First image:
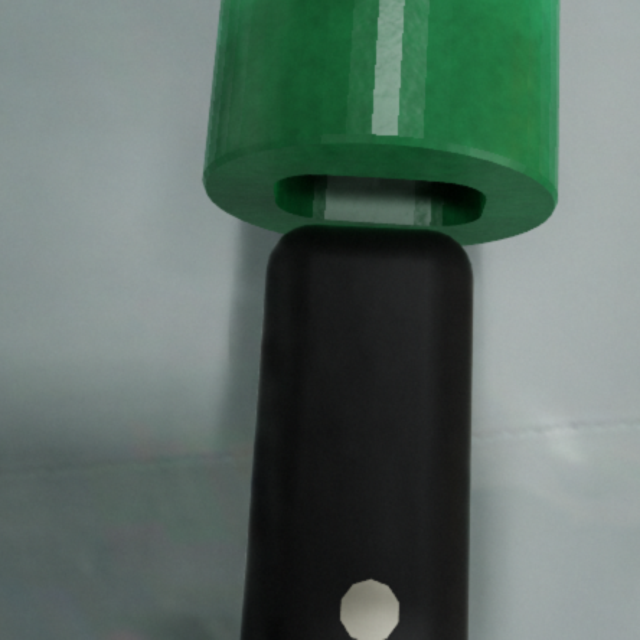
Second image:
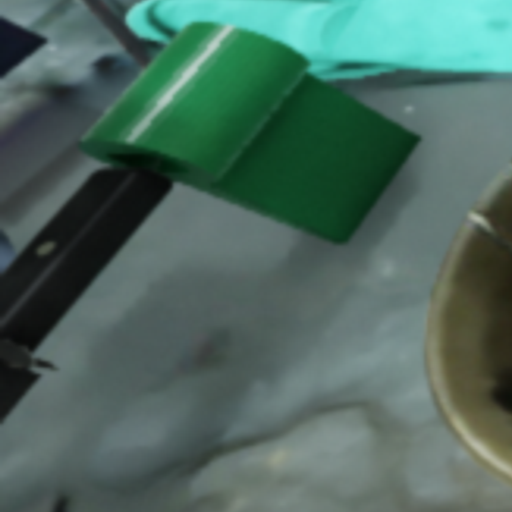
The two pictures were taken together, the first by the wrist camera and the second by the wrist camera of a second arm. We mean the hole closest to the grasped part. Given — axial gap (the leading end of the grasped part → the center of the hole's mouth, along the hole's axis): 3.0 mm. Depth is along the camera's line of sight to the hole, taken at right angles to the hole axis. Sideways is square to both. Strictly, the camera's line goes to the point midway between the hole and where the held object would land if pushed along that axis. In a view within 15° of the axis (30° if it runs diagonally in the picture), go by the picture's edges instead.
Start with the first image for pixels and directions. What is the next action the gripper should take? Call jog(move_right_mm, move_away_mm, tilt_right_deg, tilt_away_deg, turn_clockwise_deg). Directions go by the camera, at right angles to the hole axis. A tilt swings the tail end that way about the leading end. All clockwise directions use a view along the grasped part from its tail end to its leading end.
jog(0.5, -0.1, -1, 1, 0)
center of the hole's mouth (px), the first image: x=379, y=201
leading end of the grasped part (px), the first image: x=371, y=235
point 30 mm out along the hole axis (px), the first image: x=358, y=574
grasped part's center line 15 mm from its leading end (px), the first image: x=363, y=415
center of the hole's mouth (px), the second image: x=149, y=163
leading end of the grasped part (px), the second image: x=140, y=171
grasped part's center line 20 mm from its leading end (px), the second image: x=91, y=227
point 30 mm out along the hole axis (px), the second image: x=75, y=248
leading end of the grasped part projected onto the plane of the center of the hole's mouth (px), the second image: x=147, y=163
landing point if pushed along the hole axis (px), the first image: x=373, y=201
